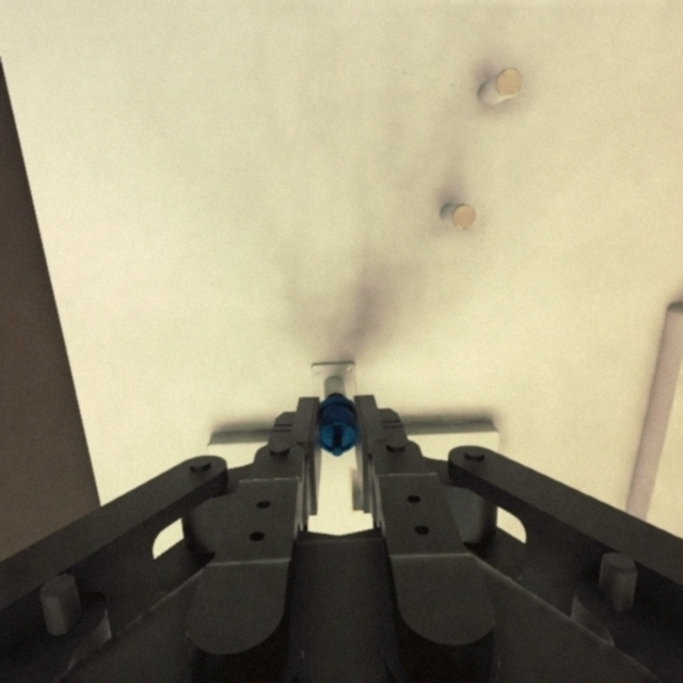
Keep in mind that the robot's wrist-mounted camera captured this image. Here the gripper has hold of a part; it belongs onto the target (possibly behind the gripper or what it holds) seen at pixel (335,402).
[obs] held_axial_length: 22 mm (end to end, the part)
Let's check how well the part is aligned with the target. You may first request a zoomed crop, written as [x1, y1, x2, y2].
[270, 390, 380, 500]
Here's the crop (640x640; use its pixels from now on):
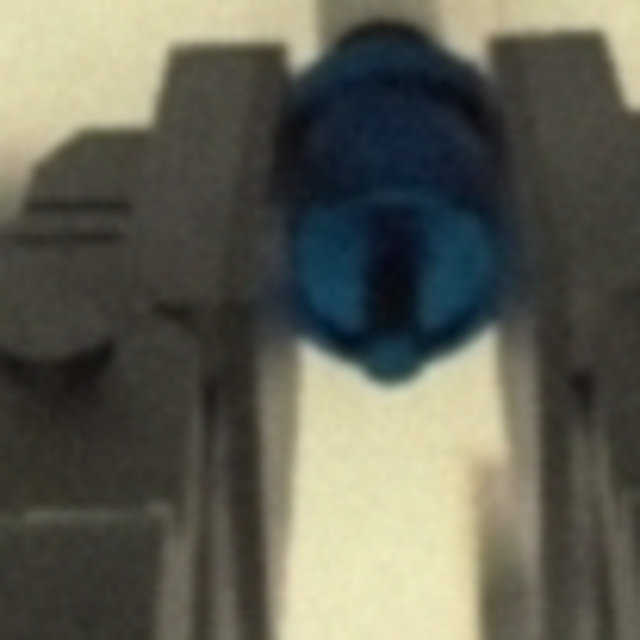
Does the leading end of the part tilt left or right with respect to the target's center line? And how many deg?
2 deg right
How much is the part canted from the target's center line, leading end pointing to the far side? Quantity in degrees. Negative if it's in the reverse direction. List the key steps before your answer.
Leading end at [392, 125]
20 mm back along its center line: [395, 339]
If it were straight, that would be at [404, 293]
The difference has a component of 47.4 px to the far side
At about 15.91 px/mm, that's 47.4 / 15.91 = 3.0 mm
Its tail end leans asin(3.0 / 20) = 9° that way, so its leading end points to the near side
=> -9
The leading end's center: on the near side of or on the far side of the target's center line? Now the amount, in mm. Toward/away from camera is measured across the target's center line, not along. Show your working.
Leading end at [392, 125], target at [384, 75]
Gap along the axis ≈ 3.1 mm
Pushed straight on, it lands at [390, 102]
Its miss has a component of 28.2 px to the far side
Scale that way ≈ 14.38 px/mm
Offset = 28.2 / 14.38 = 2.0 mm
=> 2.0 mm to the far side
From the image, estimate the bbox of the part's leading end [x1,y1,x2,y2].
[277, 33, 506, 215]
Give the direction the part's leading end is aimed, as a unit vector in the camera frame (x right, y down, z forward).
[-0.02, -0.46, 0.89]
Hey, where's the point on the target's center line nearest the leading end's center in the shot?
[385, 97]
